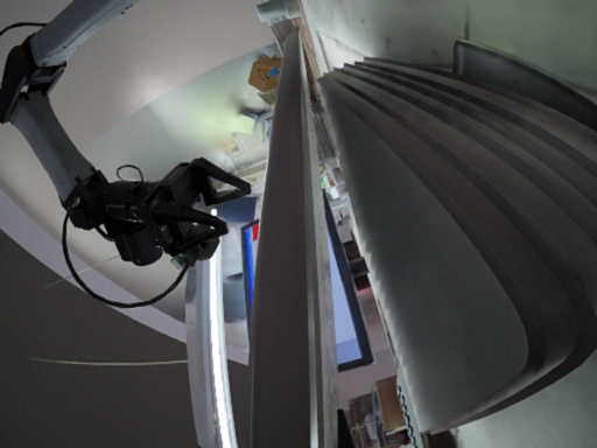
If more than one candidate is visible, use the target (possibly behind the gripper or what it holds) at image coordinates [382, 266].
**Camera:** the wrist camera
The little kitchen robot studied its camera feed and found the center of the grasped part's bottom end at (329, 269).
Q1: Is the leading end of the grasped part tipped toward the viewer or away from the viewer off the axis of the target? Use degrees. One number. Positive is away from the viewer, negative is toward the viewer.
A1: 4
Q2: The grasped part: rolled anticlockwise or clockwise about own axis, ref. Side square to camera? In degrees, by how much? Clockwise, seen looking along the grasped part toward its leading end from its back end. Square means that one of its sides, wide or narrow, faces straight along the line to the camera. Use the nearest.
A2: 28° anticlockwise
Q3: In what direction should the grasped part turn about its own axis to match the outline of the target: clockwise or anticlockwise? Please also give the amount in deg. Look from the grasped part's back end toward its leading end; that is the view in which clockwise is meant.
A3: 12° anticlockwise
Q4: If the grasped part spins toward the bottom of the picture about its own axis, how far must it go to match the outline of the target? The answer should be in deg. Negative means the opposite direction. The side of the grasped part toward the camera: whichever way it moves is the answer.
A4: -12
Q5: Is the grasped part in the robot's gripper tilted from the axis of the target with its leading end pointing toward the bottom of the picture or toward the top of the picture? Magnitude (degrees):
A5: 11° down
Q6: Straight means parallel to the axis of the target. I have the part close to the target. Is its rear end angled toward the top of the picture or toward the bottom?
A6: Top
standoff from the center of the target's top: 33 mm
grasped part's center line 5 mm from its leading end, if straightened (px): (321, 272)
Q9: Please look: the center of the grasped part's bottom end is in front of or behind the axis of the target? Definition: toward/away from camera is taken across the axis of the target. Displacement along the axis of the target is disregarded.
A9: in front
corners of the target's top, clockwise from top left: (313, 78), (551, 362), (420, 435), (363, 256)
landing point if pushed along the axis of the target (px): (382, 252)
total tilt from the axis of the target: 12°
